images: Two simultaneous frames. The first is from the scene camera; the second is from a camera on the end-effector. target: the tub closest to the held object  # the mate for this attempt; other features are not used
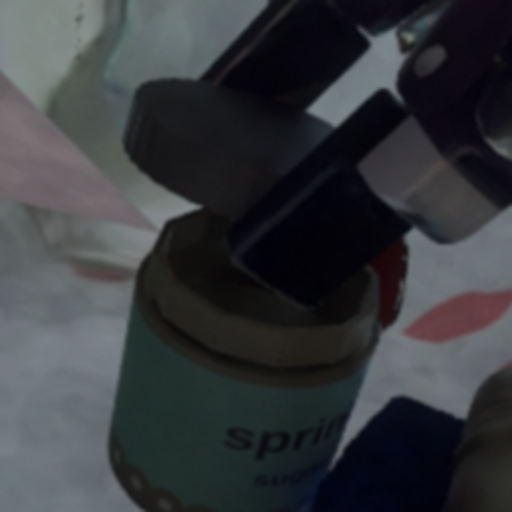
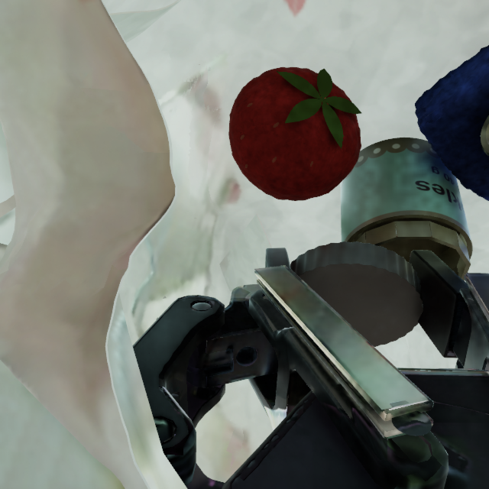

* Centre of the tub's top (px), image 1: (267, 261)
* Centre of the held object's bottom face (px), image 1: (241, 171)
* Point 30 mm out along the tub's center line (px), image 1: (309, 107)
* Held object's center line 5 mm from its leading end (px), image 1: (249, 148)
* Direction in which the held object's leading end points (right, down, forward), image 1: [-0.28, 0.85, 0.45]
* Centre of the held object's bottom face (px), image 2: (348, 288)
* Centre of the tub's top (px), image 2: (406, 273)
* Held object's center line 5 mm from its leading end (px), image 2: (349, 299)
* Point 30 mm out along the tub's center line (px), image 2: (415, 348)
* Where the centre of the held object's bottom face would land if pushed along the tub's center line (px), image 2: (348, 270)
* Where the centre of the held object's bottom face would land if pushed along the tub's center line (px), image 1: (233, 206)

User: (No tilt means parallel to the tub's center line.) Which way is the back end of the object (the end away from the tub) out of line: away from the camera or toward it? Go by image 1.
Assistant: Away from the camera

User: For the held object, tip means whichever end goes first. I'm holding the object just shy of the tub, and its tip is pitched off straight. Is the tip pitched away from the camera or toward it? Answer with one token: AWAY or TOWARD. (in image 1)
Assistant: TOWARD

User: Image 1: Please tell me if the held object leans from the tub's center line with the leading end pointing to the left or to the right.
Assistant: Left

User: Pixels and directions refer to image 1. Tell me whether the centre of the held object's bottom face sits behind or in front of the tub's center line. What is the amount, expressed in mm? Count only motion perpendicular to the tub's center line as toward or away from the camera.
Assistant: Behind, 18.8 mm

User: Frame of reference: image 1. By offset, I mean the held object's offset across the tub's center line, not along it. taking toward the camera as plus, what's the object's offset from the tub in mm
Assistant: -18.8 mm

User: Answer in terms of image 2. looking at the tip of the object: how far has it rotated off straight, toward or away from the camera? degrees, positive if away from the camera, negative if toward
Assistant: +7°
